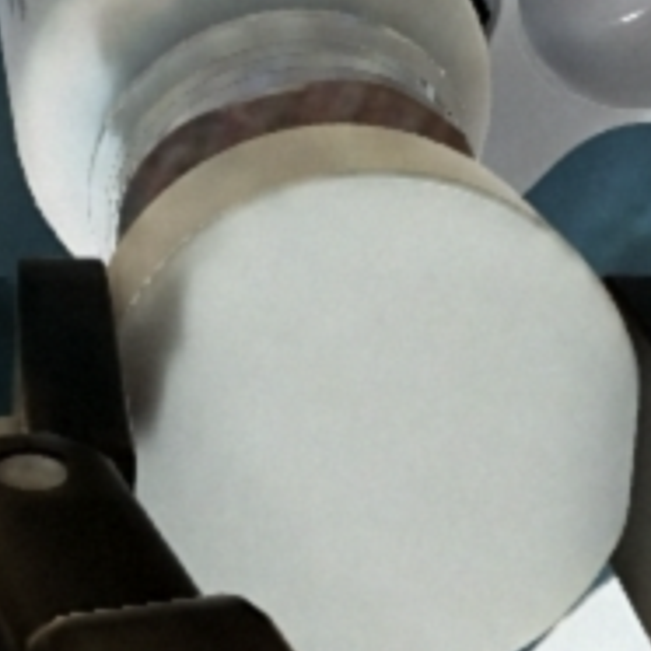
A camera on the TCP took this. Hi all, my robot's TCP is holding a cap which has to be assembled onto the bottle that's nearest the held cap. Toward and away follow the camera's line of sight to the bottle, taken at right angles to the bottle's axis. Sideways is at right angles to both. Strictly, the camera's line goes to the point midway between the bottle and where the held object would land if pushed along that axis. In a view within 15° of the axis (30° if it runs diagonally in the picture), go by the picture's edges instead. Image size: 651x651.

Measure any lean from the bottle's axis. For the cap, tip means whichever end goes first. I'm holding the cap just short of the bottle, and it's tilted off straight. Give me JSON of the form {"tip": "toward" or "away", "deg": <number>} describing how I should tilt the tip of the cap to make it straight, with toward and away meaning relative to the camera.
{"tip": "toward", "deg": 19}

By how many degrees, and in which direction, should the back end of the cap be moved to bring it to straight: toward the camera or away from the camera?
19°, away from the camera

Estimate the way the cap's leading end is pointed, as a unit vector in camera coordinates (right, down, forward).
[0.02, -0.15, 0.99]

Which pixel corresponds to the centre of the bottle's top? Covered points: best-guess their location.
x=309, y=249

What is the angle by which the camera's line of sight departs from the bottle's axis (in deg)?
36 degrees

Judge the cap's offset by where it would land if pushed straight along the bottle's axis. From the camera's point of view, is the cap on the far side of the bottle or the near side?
The far side

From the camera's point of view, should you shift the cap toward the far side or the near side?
The near side

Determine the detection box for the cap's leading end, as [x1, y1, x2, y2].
[79, 122, 587, 609]

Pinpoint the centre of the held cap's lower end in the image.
x=333, y=371

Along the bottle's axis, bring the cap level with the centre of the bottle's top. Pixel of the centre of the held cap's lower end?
x=293, y=260

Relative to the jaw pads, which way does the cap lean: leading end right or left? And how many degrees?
0 degrees

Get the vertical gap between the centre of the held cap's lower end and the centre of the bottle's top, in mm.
17.1 mm

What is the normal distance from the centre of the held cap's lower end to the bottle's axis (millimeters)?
1.9 mm
